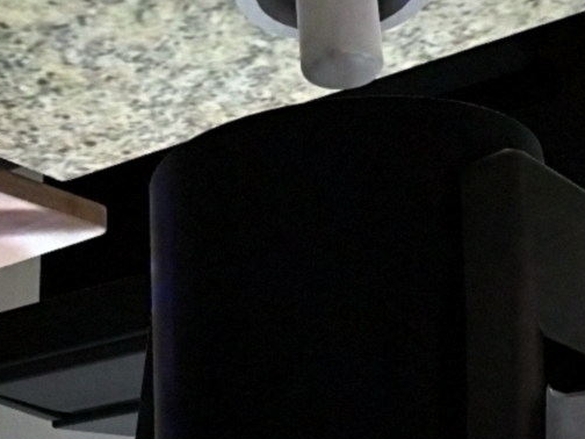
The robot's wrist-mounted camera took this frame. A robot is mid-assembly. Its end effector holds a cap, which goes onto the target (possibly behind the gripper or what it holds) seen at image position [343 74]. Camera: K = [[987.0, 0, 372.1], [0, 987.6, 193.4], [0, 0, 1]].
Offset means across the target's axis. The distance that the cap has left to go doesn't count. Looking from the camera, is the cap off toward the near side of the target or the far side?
Near side

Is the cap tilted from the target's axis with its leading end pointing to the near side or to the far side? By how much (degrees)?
near side, 0.3 degrees

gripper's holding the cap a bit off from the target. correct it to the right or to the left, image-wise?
to the right

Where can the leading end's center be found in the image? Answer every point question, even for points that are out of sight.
(348, 182)

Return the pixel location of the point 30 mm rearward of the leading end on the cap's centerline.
(369, 411)

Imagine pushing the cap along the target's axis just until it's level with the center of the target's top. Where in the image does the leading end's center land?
(337, 58)
